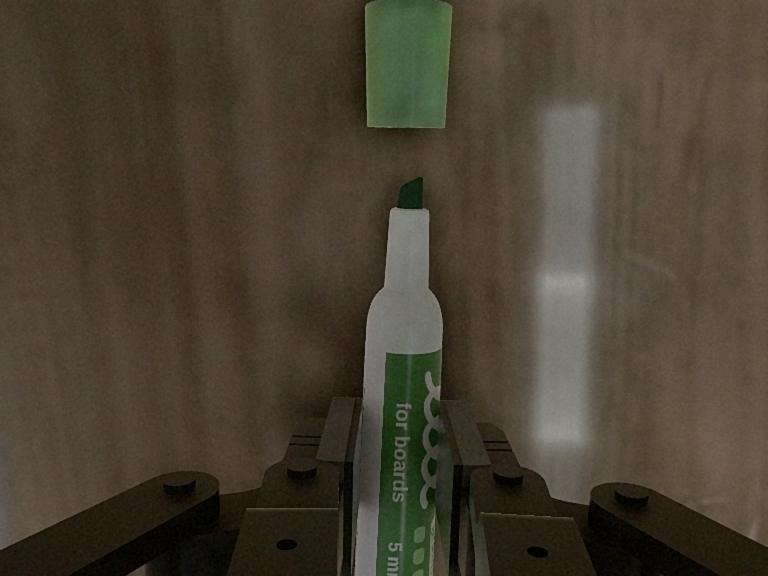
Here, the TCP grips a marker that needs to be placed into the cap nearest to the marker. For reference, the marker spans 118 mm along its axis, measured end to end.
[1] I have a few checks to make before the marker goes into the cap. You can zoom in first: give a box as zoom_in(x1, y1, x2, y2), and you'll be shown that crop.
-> zoom_in(330, 80, 570, 320)
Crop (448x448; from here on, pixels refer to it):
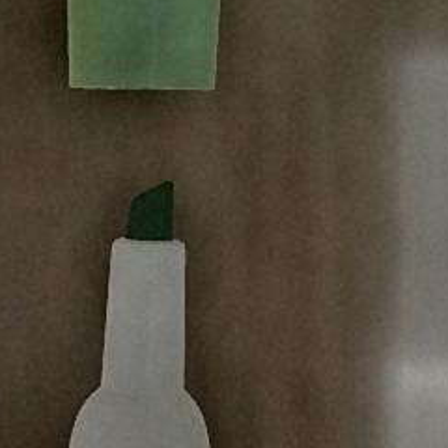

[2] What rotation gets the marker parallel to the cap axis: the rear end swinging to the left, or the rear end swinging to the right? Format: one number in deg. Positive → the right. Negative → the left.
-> 1.2

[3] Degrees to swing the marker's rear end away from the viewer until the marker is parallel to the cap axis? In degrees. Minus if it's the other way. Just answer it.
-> 2.5

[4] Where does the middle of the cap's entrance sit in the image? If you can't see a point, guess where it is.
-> [141, 88]

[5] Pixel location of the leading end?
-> [159, 179]

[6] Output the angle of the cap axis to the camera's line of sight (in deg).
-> 89.8

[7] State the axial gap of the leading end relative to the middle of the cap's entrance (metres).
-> 0.0096

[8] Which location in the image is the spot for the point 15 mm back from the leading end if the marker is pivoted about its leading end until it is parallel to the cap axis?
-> [155, 316]

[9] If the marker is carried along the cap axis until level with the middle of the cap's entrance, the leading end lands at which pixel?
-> [161, 88]
